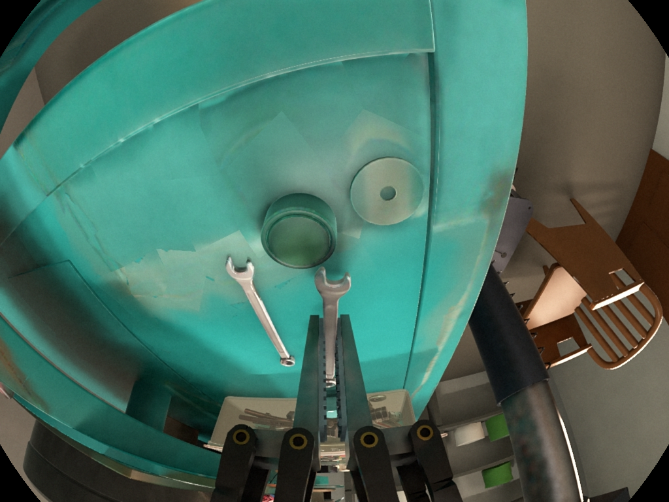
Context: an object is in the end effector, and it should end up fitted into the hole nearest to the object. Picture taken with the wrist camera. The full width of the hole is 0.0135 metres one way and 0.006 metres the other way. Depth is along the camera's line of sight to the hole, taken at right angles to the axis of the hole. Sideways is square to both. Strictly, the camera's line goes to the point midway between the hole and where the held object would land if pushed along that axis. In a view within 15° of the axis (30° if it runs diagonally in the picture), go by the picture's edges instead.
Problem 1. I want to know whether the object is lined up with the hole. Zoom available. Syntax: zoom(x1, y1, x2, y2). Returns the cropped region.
zoom(250, 350, 350, 450)
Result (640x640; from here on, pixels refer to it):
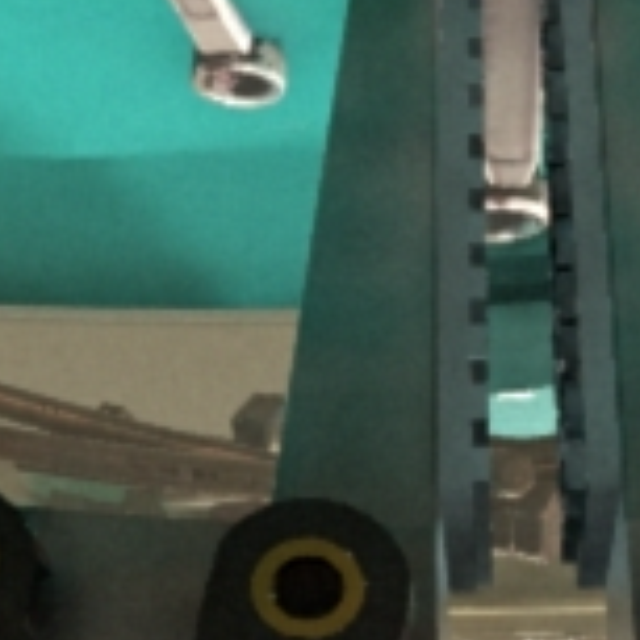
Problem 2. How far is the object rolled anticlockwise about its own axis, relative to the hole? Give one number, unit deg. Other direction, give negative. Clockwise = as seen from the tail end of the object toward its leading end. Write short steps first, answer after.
Across its leading end, its midline runs from [455, 222] to [528, 223]
Matched to the hole, that would run from [455, 223] to [528, 222]
So it's rolled about 2° clockwise
So: -2
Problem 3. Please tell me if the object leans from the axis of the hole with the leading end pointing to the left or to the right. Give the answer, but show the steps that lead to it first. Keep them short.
Leading end at [491, 222]
50 mm back along its center line: [489, 22]
If it were straight, that would be at [408, 14]
The difference has a component of 71.5 px to the right
At about 11.83 px/mm, that's 71.5 / 11.83 = 6.0 mm
Its tail end leans asin(6.0 / 50) = 7° that way, so its leading end points to the left
So: Left
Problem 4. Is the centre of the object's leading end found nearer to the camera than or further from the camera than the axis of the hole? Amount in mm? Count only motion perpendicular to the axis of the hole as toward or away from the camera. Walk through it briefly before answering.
Leading end at [491, 222], hole at [503, 280]
Gap along the axis ≈ 11.4 mm
Pushed straight in, it lands at [505, 257]
Its miss has a component of 20.7 px further from the camera
Scale that way ≈ 7.93 px/mm
Offset = 20.7 / 7.93 = 2.6 mm
So: Further, 2.6 mm
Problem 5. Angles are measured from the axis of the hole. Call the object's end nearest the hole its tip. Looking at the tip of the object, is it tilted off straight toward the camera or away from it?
Away
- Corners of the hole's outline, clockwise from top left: [444, 259], [562, 252], [564, 300], [444, 307]
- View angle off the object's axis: 20°
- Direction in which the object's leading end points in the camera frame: [-0.02, 0.75, 0.66]
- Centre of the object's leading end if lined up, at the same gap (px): [489, 247]
